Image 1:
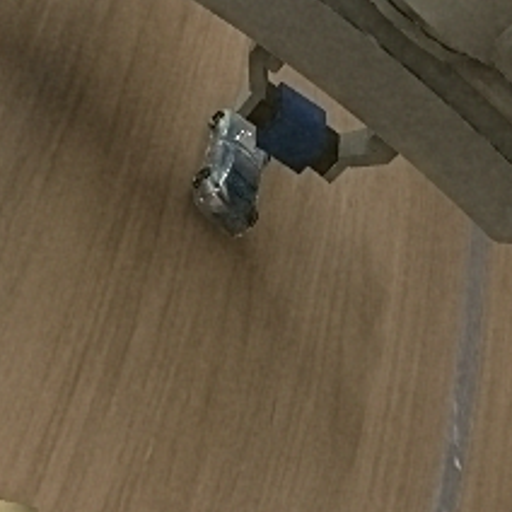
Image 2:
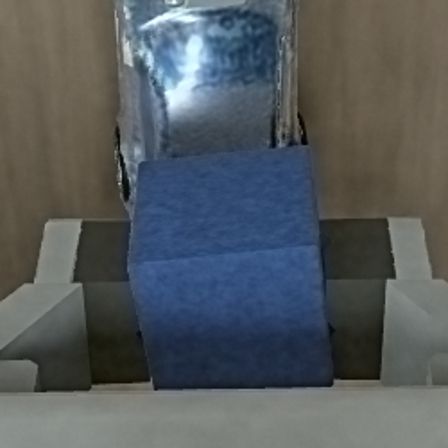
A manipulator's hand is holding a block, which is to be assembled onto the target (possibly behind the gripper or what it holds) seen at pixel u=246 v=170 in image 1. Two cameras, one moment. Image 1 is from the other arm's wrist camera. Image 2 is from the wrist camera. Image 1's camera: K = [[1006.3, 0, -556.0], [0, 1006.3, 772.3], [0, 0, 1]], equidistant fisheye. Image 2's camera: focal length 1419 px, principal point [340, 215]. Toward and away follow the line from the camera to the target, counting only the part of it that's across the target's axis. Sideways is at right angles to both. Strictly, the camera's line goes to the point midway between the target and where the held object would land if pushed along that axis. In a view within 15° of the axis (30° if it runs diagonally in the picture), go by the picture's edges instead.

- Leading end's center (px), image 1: [277, 142]
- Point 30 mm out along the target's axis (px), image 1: [285, 144]
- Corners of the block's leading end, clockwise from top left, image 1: [256, 110], [299, 139], [299, 175], [254, 146]
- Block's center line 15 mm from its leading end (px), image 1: [293, 125]
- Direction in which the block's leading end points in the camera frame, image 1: [0.15, 0.04, 0.99]
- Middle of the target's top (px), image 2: [220, 136]
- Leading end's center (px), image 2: [234, 221]
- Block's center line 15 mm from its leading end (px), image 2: [234, 284]
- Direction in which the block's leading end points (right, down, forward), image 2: [-0.06, -0.58, 0.81]
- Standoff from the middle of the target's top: 25.9 mm
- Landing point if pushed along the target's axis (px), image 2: [209, 126]
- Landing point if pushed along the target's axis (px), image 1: [244, 165]
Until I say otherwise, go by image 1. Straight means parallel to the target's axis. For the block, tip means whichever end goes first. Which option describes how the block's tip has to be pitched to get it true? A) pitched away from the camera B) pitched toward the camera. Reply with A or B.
B
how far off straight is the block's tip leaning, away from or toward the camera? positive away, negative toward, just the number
+3°
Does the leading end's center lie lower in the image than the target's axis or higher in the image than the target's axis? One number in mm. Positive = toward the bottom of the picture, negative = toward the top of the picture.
-2.6
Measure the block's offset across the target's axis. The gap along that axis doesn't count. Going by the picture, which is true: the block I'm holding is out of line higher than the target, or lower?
higher
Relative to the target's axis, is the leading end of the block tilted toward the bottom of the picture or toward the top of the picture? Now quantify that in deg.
Down, 9 degrees
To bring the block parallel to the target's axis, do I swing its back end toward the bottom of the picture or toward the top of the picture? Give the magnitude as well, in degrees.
Down, 9 degrees
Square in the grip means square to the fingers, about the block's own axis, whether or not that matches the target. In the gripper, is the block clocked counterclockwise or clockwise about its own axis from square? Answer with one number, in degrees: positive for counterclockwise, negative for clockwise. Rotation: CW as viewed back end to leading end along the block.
7
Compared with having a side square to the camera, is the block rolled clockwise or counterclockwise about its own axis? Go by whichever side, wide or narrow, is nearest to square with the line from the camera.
Counterclockwise
